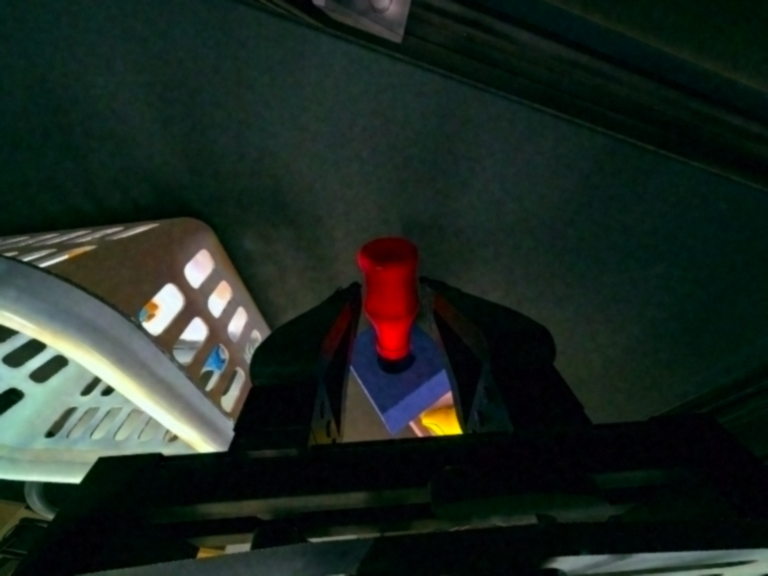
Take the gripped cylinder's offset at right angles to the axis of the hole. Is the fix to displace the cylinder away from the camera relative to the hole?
No
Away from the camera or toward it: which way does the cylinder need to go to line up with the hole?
toward
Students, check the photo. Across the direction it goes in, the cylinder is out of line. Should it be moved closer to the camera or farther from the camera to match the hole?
Closer
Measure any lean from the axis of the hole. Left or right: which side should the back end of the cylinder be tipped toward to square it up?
Left
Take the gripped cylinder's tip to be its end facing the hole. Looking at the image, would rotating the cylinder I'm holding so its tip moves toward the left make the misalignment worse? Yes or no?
Yes
